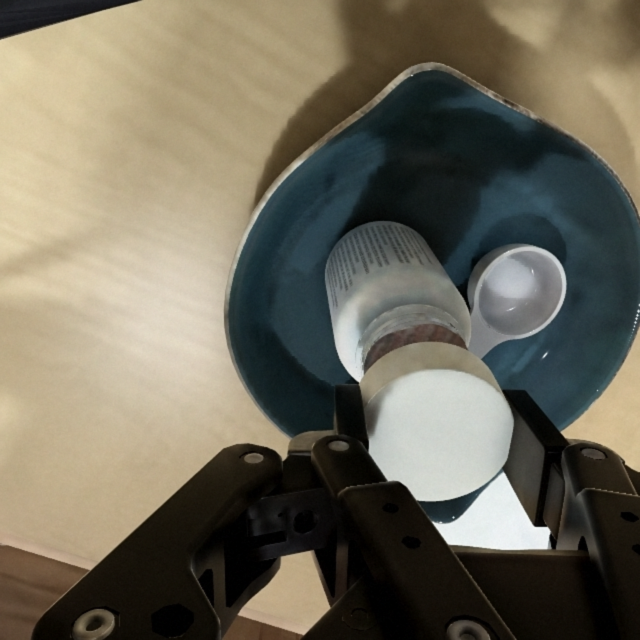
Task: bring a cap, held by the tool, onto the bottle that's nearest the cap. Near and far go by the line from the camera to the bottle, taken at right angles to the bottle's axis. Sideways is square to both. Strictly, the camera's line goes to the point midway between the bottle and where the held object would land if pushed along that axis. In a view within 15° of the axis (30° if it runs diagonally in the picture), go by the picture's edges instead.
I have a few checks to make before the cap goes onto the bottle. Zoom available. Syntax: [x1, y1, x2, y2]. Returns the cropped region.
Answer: [320, 260, 590, 530]
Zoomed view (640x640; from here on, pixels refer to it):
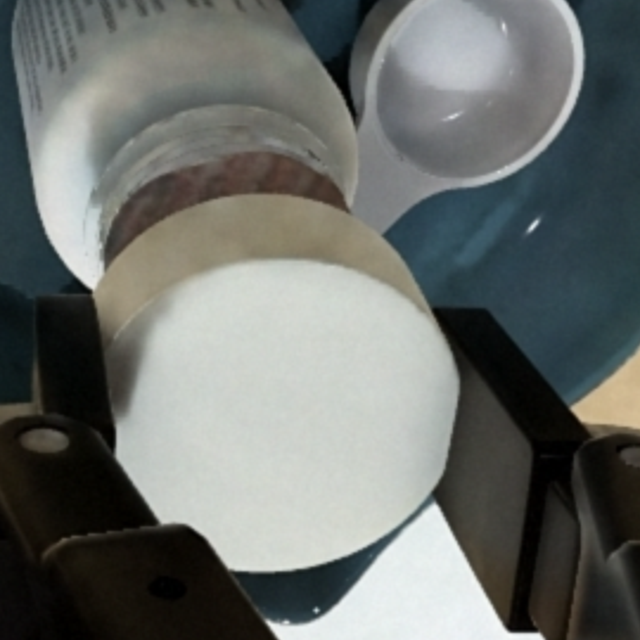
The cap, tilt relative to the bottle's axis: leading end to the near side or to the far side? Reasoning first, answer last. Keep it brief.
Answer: If it were straight, the cap would be seen about 39° from end-on
It's seen about 32° from end-on
Its tail end leans 39 - 32 = 7° to the near side, so its leading end points to the far side
So: far side
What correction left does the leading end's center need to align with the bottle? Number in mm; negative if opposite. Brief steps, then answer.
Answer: Leading end at (251,349), bottle at (235,267)
Gap along the axis ≈ 17.1 mm
Pushed straight on, it lands at (224,275)
Its miss has a component of 13.0 px left
Scale that way ≈ 7.26 px/mm
Offset = 13.0 / 7.26 = 1.8 mm
So: -1.8
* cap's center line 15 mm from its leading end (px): (270,416)
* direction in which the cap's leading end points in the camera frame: [0.02, -0.38, 0.92]
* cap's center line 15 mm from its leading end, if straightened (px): (279,425)
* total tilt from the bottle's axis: 7°
